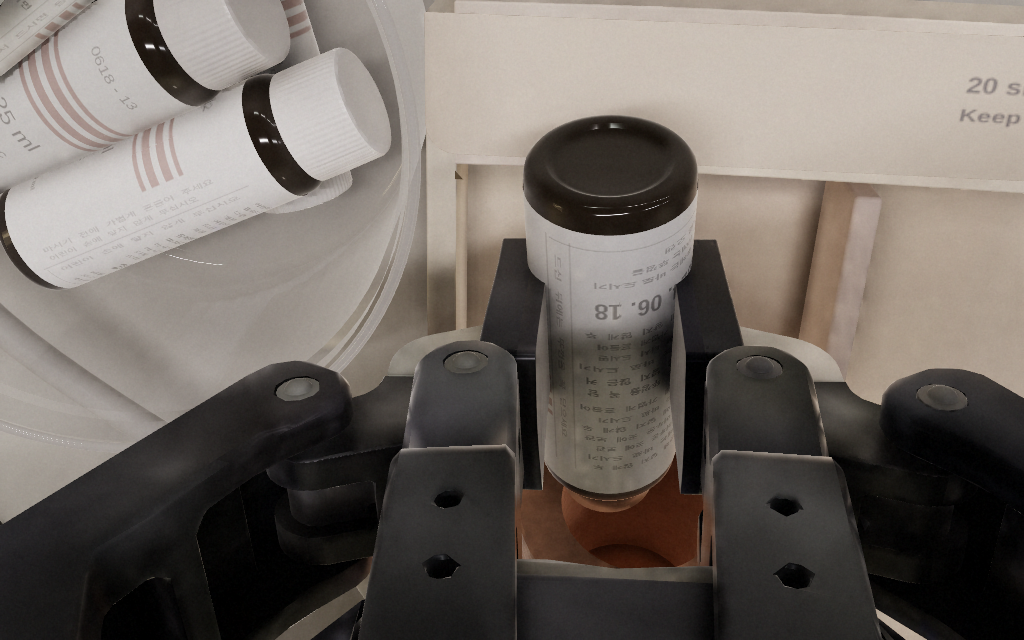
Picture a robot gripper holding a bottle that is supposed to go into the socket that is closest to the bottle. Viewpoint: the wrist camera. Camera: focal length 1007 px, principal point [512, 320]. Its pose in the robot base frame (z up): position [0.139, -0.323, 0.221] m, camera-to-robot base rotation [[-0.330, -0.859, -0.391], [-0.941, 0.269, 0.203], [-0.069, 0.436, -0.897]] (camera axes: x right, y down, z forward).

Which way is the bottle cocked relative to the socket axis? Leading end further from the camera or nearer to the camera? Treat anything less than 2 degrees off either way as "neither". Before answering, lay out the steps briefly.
If it were straight, the bottle would be seen about 38° from end-on
It's seen about 37° from end-on
Its back end leans 38 - 37 = 1° nearer to the camera, so its leading end points further from the camera
Answer: neither

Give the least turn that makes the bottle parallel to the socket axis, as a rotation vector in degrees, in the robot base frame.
[1, 0, -3]

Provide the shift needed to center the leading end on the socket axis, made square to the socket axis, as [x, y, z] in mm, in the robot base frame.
[-2.3, -6.1, 0.1]

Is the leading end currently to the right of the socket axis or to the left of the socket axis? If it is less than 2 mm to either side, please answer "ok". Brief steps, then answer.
Leading end at [607, 475], socket at [639, 503]
Gap along the axis ≈ 7.8 mm
Pushed straight in, it lands at [604, 501]
Its miss has a component of 34.8 px to the left
Scale that way ≈ 5.38 px/mm
Offset = 34.8 / 5.38 = 6.5 mm
Answer: left

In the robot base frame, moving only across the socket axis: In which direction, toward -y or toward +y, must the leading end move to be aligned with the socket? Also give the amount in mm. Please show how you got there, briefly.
Move to the right ≈ 6.5 mm, along [-0.38, -0.92, 0.10]
Move further from the camera ≈ 0.6 mm, along [0.25, -0.21, -0.95]
y: 6.5 × -0.92 + 0.6 × -0.21 = -6.1 mm
Answer: 6.1 mm -y

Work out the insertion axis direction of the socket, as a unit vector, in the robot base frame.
[-0.89, 0.33, -0.31]

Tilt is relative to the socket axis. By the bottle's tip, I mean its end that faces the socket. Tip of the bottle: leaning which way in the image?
Right

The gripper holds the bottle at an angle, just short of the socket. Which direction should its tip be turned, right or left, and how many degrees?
Left, 3 degrees
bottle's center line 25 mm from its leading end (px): [608, 383]
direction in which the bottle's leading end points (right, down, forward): [0.06, 0.72, 0.69]
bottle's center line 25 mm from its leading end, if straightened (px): [617, 383]
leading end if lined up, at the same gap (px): [643, 478]
